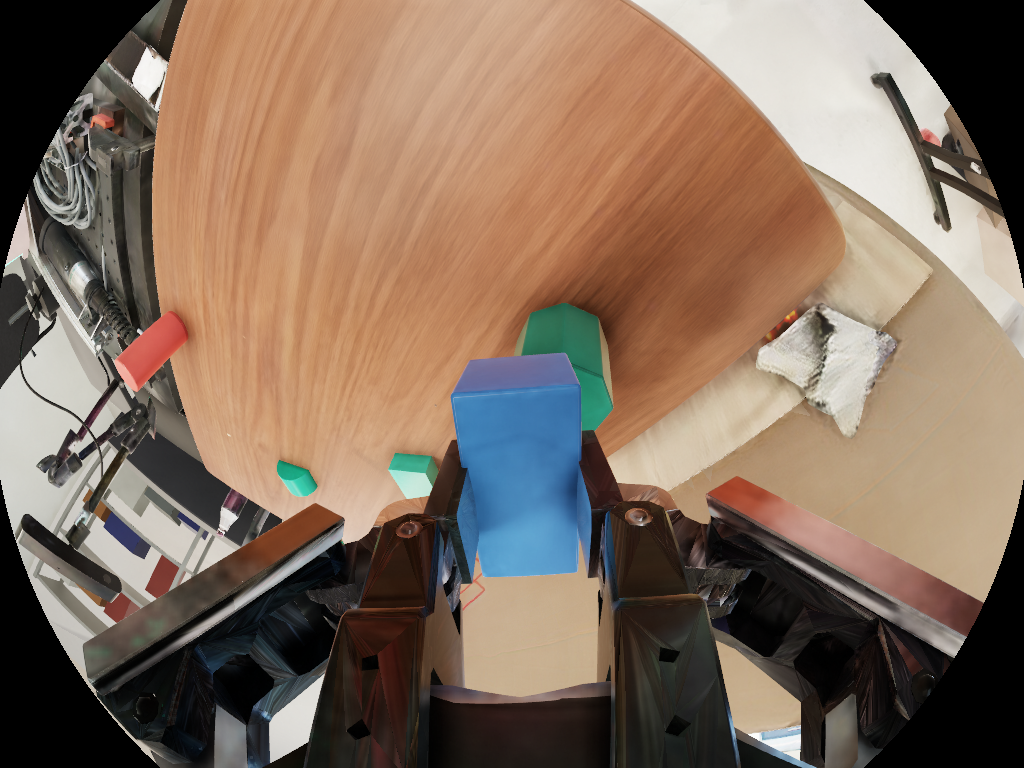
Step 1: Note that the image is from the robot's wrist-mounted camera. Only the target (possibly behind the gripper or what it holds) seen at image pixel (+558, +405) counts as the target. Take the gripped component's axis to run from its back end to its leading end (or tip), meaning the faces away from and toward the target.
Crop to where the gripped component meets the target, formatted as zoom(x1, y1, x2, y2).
zoom(410, 290, 710, 590)
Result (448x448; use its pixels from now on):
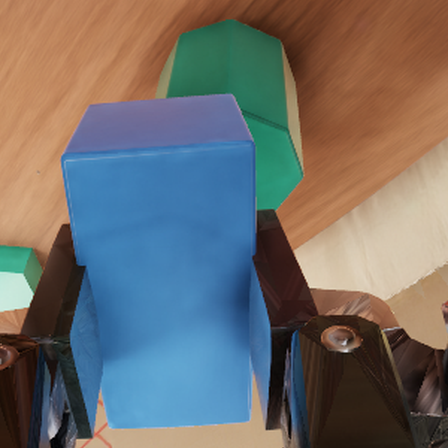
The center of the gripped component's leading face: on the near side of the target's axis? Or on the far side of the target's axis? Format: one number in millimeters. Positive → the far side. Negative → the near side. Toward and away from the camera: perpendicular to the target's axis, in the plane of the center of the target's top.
+0.7
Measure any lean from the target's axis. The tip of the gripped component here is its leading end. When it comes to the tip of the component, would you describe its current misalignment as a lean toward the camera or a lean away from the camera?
Away
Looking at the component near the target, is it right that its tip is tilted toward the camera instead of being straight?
No
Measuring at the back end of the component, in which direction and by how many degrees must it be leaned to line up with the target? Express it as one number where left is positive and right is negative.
+6°
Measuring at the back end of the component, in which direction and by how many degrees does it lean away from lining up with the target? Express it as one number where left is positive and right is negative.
-6°
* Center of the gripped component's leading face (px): (170, 232)
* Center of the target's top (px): (221, 172)
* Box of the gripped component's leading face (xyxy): [86, 92, 238, 341]
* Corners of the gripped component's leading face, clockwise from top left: (86, 102), (233, 92), (238, 334), (119, 341)
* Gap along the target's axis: 19.3 mm
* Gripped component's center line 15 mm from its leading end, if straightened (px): (161, 290)
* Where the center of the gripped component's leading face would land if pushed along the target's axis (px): (180, 169)
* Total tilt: 24°
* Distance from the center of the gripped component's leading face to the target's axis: 9.8 mm
